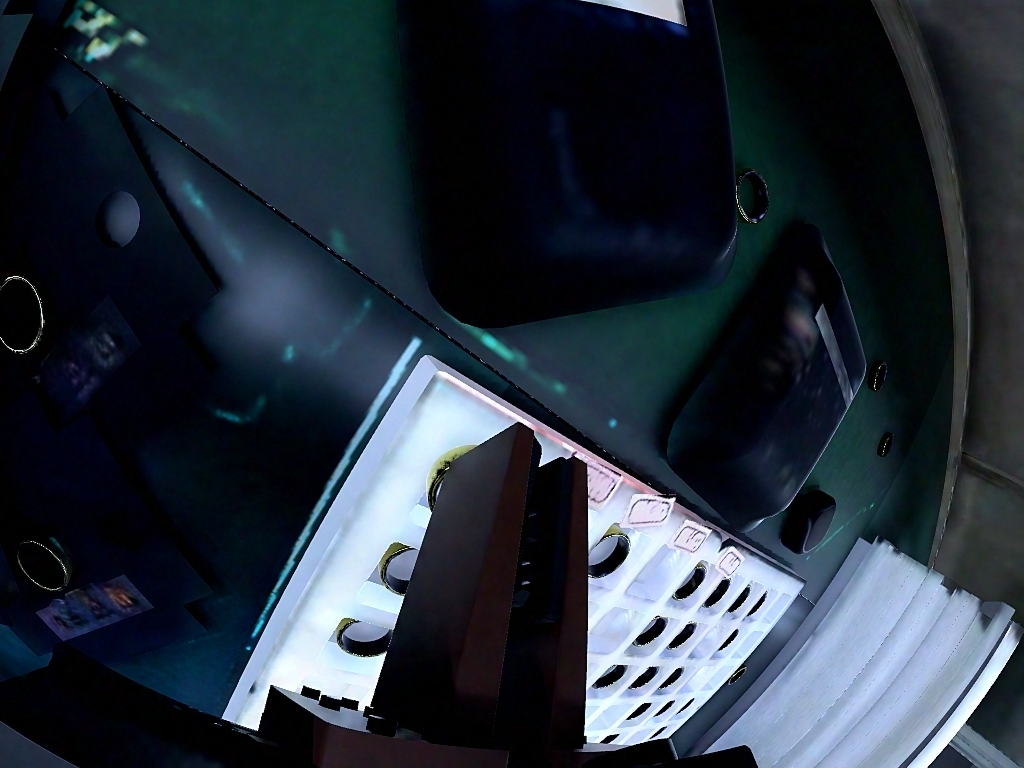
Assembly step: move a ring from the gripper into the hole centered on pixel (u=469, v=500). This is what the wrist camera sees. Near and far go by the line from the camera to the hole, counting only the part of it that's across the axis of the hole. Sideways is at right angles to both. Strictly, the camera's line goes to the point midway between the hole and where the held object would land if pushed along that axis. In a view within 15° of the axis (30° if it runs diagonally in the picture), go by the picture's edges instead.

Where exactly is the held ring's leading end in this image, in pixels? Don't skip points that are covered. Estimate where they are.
(469, 481)

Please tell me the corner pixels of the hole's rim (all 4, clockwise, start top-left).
(456, 444), (528, 480), (480, 547), (406, 520)

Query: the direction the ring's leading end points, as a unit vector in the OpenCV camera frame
[-0.23, -0.40, 0.89]

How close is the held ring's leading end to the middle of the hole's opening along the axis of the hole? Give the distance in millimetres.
9 mm

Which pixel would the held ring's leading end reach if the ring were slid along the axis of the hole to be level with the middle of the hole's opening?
(460, 465)

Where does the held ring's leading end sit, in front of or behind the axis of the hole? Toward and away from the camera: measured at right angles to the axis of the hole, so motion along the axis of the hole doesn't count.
In front

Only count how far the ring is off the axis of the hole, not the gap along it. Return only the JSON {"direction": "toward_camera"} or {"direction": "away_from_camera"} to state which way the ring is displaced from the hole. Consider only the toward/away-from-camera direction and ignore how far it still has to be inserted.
{"direction": "toward_camera"}

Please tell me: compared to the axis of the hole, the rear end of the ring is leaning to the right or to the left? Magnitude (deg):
Left, 10°

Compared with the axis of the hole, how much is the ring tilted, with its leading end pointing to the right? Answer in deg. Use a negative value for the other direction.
10
